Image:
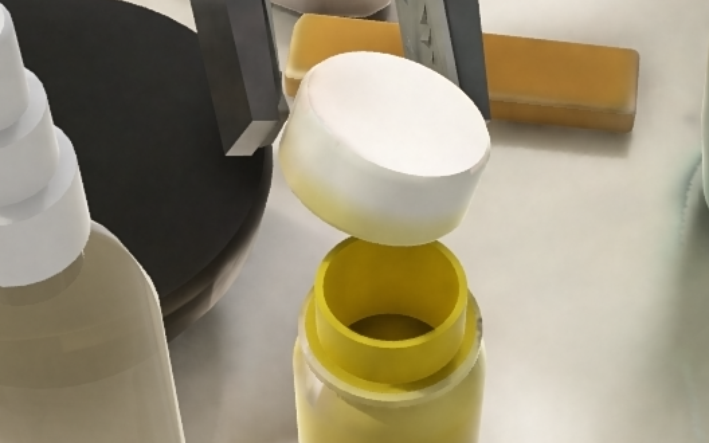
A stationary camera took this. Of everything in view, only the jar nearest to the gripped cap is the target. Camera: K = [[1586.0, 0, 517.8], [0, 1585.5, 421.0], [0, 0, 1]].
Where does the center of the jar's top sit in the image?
(391, 286)

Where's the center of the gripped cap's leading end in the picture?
(373, 180)

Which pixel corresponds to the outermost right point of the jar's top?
(468, 287)

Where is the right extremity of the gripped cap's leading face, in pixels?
(466, 203)

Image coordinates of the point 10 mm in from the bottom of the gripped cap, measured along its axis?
(391, 131)

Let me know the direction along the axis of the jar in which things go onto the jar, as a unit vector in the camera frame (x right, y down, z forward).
[-0.07, 0.55, 0.83]

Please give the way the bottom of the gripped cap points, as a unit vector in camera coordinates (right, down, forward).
[-0.35, 0.64, 0.68]

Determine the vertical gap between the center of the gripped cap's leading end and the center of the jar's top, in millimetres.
22.3 mm

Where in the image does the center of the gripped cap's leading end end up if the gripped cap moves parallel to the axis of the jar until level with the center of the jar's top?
(373, 268)

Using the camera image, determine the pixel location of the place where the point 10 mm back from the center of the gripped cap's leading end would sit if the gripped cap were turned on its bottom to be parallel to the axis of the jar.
(372, 136)

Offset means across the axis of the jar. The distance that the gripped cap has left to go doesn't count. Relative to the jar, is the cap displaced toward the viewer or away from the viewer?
Away from the viewer

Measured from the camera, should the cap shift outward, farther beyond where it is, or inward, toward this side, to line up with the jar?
Inward

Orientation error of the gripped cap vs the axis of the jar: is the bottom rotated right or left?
left

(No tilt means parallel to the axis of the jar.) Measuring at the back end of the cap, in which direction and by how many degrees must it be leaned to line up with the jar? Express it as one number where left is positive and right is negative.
+17°

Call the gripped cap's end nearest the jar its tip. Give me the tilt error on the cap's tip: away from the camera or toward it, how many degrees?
Toward the camera, 9°

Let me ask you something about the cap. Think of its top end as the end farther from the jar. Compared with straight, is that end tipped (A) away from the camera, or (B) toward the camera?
A
